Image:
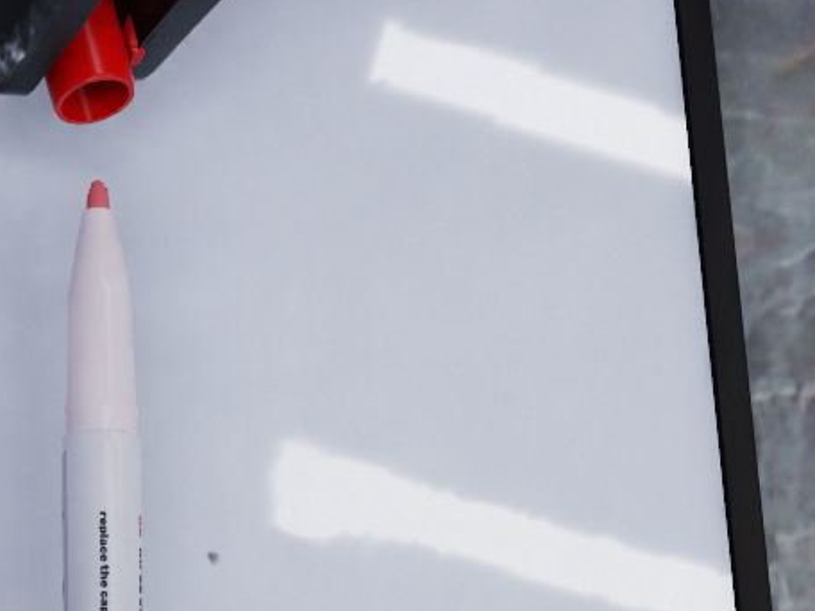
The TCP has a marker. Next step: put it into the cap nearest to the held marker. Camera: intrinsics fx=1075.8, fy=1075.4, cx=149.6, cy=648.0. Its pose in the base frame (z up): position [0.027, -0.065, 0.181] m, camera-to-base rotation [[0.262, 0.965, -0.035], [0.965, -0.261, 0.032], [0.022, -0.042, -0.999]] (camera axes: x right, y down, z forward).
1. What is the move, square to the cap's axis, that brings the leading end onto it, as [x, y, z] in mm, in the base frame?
[0.0, 2.0, 2.6]
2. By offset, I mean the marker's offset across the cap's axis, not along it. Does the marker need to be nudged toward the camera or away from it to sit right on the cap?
Toward it
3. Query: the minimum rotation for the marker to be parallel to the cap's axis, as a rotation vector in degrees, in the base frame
[0, -1, 14]
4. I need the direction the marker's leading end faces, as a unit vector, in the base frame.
[-0.97, 0.25, 0.03]
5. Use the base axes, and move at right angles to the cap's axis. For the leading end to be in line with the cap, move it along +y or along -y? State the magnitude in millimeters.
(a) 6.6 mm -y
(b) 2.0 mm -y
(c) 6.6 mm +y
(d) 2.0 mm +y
d
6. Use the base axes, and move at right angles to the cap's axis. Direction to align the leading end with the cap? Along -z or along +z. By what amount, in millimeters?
2.6 mm +z
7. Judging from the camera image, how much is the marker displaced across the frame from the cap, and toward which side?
2.3 mm toward the left
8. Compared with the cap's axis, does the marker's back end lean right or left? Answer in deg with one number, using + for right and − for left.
-14
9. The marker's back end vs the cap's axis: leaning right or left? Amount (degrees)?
14° left
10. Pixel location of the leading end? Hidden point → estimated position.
(98,181)
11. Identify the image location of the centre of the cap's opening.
(95,101)
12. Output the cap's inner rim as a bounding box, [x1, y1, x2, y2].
[60, 79, 129, 121]
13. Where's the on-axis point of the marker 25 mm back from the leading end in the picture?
(100,377)
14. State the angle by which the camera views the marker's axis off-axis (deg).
66
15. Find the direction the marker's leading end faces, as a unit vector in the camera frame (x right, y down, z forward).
[-0.01, -1.00, 0.01]
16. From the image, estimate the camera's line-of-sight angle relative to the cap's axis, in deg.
62
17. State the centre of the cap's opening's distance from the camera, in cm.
15.1 cm
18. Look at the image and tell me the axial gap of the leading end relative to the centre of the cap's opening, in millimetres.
8.6
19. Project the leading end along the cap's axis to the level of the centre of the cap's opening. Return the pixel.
(80,116)
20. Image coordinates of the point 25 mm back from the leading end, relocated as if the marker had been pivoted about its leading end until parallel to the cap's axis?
(149,370)
